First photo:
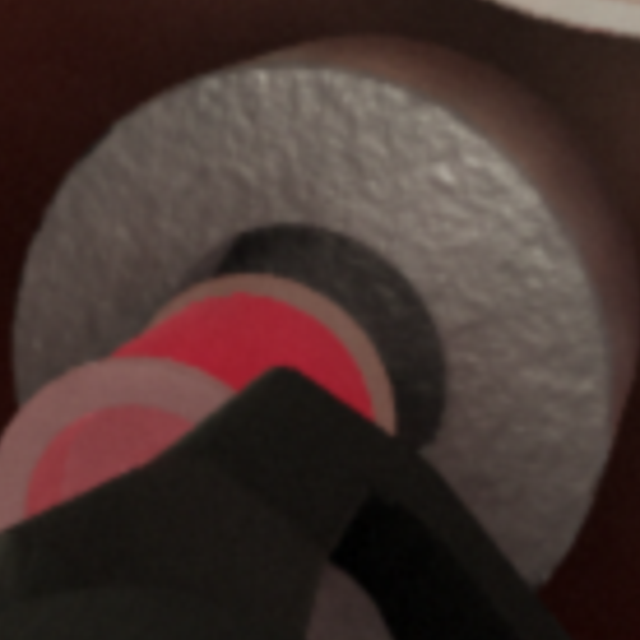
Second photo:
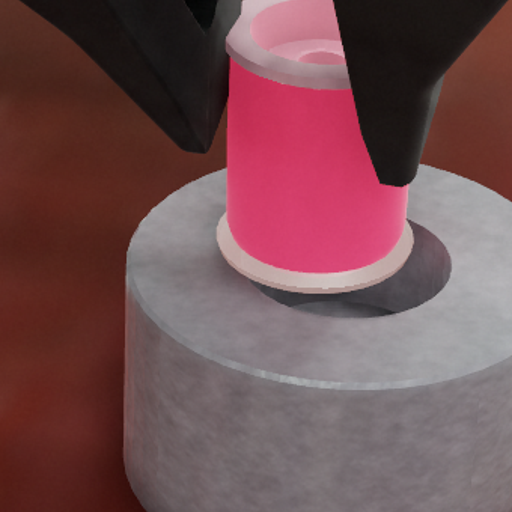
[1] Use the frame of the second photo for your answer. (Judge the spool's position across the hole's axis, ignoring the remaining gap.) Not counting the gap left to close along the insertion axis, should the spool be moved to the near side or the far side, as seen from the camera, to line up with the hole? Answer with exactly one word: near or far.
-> near
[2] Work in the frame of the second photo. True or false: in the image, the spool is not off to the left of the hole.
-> False
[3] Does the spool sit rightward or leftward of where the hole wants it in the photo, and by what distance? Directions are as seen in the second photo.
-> Leftward, 3.8 mm
